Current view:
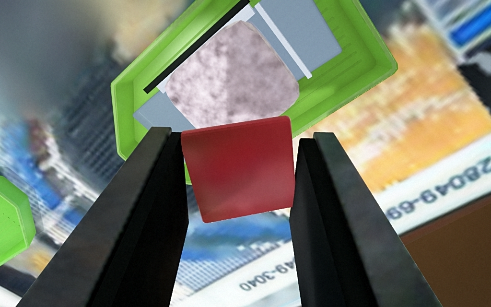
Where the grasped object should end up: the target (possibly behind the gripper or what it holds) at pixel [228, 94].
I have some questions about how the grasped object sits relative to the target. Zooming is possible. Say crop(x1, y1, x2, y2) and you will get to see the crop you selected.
crop(90, 0, 390, 300)
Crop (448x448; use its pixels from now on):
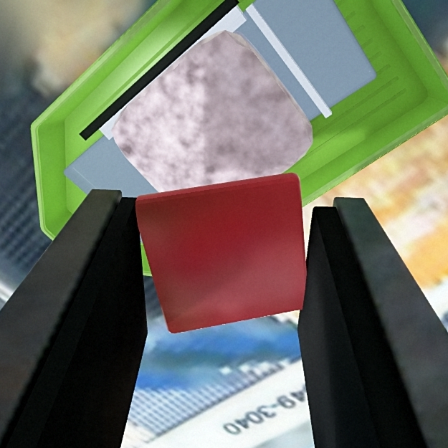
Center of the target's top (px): [207, 141]
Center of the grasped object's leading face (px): [227, 256]
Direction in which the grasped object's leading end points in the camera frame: [0.02, -0.53, 0.85]
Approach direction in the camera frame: [0.14, -0.53, 0.84]
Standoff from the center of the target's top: 33.9 mm

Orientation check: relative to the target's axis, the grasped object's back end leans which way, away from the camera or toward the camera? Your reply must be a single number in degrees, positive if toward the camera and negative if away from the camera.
3

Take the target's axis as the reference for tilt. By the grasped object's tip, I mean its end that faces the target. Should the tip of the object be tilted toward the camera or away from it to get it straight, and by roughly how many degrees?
Toward the camera, 3°

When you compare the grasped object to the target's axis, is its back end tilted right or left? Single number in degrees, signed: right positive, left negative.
6

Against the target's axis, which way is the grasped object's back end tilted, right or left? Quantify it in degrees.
Right, 6 degrees
